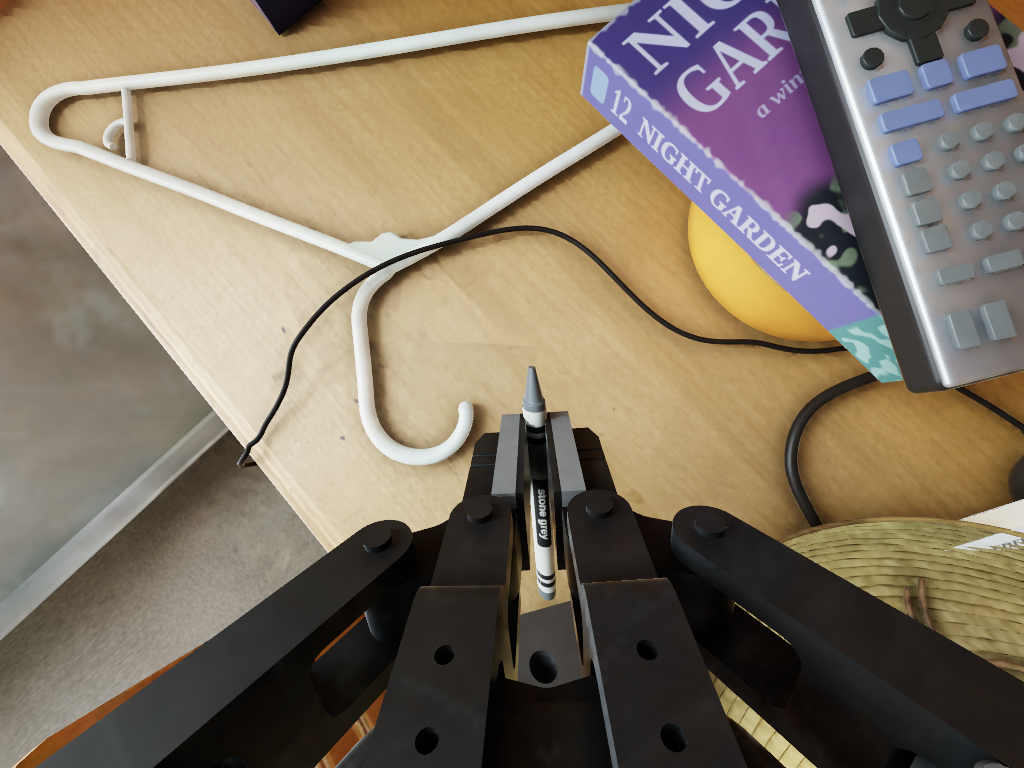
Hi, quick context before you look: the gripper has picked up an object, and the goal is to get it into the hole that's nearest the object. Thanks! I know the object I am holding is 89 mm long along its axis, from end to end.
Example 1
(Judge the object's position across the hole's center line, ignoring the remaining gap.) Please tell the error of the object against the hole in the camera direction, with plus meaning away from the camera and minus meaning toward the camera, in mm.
+9.3 mm

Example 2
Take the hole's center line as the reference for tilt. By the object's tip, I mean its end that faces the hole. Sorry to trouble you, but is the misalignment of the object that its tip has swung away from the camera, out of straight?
Yes

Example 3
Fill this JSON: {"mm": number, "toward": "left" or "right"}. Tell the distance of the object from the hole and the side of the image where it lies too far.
{"mm": 3.5, "toward": "right"}

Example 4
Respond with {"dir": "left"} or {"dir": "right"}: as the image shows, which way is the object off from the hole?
{"dir": "right"}

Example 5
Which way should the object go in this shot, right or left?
It should go left.
